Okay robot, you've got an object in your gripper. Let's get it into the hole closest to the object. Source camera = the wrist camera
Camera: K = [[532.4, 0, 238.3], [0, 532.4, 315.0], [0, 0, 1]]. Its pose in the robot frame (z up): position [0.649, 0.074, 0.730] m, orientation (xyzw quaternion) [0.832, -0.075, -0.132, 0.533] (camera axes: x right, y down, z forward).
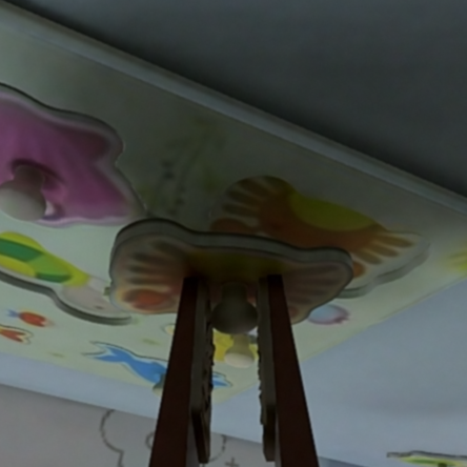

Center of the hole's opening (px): (308,248)
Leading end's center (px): (226,276)
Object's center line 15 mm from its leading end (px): (226,330)
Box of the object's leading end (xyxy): [109, 219, 351, 316]
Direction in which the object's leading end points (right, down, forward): [-0.02, -0.92, 0.39]
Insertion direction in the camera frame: [0.14, -0.91, 0.40]
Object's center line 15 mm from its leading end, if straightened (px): (216,329)
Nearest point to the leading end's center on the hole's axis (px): (303,294)
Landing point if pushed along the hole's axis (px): (233,230)
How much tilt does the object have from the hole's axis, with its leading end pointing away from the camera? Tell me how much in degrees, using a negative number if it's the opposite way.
0
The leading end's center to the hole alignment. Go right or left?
Right
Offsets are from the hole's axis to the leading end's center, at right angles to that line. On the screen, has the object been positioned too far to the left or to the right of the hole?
It has been positioned too far to the left.
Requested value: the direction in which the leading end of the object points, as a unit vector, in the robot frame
[-0.15, 0.05, -0.99]
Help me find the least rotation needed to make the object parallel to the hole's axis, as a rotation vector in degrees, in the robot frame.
[-3, -9, 0]
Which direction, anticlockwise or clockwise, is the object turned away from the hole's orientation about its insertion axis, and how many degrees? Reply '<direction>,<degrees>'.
anticlockwise,6
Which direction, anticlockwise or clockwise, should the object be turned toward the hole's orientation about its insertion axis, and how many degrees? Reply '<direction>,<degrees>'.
clockwise,6
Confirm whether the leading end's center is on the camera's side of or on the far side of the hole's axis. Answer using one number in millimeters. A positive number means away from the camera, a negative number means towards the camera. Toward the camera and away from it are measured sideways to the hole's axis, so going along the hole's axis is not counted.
-4.4
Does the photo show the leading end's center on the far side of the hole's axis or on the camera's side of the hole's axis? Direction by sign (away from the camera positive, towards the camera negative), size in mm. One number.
-4.4
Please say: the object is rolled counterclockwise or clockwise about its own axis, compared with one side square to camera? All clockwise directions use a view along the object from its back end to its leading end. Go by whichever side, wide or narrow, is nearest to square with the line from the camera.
Clockwise
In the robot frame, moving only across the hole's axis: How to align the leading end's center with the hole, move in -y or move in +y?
-y
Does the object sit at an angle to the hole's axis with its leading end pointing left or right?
Left
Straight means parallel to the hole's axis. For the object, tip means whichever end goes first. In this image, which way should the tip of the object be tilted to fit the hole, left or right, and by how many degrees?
Right, 9 degrees
